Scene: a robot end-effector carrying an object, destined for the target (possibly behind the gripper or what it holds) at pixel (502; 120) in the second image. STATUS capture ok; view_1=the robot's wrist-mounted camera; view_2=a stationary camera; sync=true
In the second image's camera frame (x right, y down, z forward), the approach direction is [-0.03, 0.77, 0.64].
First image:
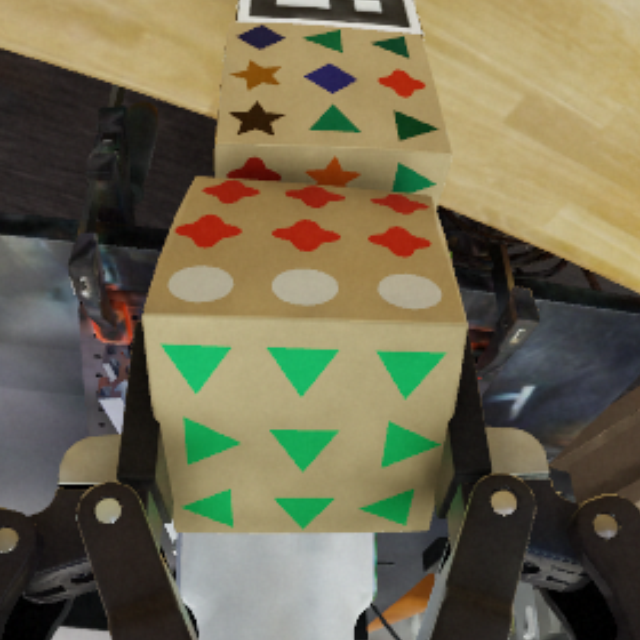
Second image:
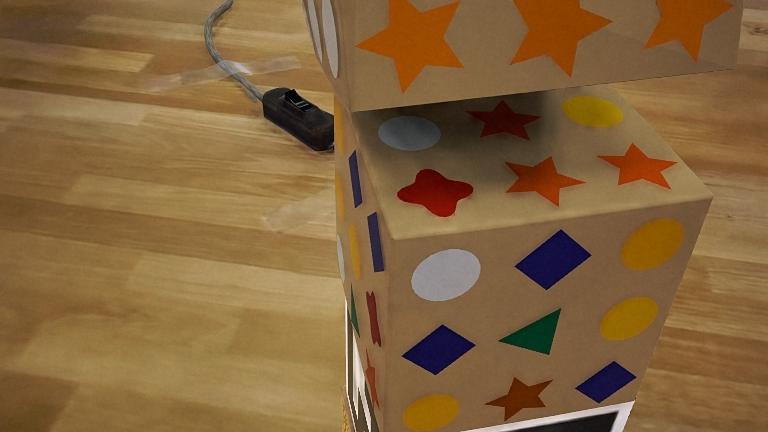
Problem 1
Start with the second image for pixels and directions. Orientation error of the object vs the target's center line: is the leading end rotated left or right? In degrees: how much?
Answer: Right, 9 deg

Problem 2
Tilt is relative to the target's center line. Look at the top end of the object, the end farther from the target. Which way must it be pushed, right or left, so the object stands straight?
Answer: Right

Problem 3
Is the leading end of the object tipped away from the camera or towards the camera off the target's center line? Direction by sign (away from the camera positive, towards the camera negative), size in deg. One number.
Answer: -17

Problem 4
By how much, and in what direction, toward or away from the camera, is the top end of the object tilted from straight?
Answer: 17° away from the camera

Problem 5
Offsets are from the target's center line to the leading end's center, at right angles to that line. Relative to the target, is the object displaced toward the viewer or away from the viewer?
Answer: Toward the viewer

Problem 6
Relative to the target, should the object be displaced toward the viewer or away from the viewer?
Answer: Away from the viewer

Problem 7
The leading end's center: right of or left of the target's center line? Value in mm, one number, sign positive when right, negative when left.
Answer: -3.8

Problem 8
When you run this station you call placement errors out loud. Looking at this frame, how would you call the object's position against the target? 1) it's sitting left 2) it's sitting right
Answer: 1

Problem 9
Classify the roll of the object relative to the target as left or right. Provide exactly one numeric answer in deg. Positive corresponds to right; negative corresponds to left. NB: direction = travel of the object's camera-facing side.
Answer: -1

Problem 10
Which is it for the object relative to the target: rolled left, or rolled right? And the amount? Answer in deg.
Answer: Left, 1 deg
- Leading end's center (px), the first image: (301, 285)
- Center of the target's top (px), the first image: (324, 232)
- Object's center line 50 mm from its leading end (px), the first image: (306, 420)
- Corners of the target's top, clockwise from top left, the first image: (213, 143), (455, 156), (410, 303), (215, 297)
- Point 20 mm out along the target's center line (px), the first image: (327, 292)
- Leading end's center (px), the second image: (489, 62)
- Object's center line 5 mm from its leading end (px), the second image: (489, 32)
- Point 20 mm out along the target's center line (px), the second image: (518, 21)
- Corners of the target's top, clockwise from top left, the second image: (330, 63), (578, 42), (721, 193), (391, 236)
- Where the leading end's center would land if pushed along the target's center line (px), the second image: (480, 135)
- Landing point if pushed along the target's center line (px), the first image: (300, 242)
